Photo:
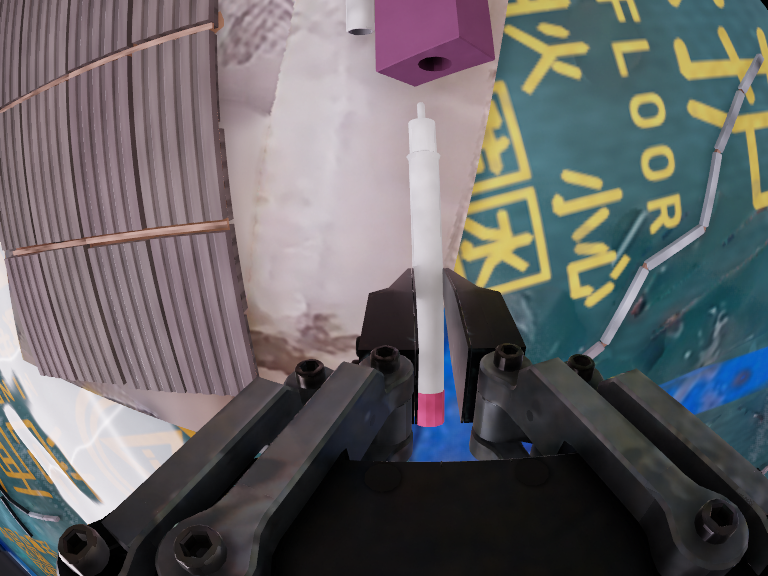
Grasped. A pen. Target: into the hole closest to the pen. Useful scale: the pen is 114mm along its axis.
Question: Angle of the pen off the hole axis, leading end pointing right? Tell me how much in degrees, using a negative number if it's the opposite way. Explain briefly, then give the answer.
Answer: Leading end at (420, 102)
50 mm back along its center line: (426, 237)
If it were straight, that would be at (424, 238)
The difference has a component of 2.6 px right
At about 2.91 px/mm, that's 2.6 / 2.91 = 0.9 mm
Its tail end leans asin(0.9 / 50) = 1° that way, so its leading end points left
Answer: -1
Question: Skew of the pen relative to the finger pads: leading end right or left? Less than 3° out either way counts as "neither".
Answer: neither
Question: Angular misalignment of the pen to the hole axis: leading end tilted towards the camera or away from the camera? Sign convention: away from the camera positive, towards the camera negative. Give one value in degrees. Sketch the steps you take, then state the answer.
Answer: If it were straight, the pen would be seen about 69° from end-on
It's seen about 64° from end-on
Its tail end leans 69 - 64 = 5° towards the camera, so its leading end points away from the camera
Answer: 5
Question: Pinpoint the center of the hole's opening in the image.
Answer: (435, 64)
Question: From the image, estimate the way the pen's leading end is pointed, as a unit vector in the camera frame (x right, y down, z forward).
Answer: [-0.03, -1.00, -0.01]
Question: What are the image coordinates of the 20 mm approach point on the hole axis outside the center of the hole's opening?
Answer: (437, 113)
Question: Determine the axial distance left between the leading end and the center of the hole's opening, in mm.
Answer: 15.3
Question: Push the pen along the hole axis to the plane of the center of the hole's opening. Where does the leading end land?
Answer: (419, 65)
